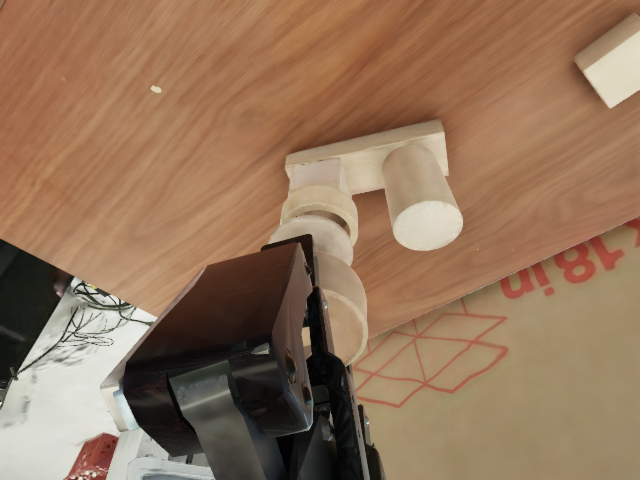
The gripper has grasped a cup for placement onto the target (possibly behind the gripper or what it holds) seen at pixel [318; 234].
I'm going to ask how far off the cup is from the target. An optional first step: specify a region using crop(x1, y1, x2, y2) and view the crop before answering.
crop(170, 150, 460, 440)
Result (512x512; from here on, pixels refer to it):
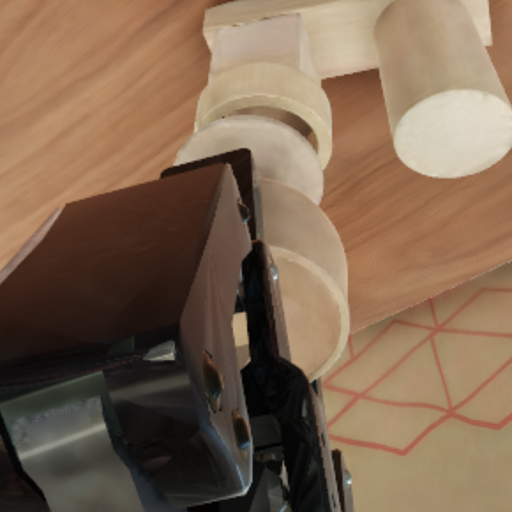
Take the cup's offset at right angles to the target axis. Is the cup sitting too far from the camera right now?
No
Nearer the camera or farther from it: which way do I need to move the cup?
Farther from it.
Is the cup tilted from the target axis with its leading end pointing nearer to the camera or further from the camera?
Further
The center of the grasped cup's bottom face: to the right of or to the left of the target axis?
Left
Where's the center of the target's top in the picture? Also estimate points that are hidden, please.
(262, 148)
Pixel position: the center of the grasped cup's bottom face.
(247, 178)
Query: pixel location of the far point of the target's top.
(259, 195)
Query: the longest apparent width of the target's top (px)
140
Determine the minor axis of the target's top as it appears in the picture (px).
99
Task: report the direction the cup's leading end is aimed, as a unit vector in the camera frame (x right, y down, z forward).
[0.00, -0.54, 0.84]
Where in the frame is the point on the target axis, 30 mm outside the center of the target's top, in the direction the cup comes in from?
(258, 228)
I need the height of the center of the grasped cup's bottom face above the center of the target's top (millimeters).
13.8
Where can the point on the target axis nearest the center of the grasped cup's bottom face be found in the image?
(260, 183)
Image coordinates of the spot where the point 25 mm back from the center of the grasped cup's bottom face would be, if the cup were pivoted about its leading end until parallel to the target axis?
(243, 250)
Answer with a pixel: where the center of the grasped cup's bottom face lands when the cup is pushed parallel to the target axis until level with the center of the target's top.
(249, 143)
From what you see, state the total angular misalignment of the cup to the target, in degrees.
13
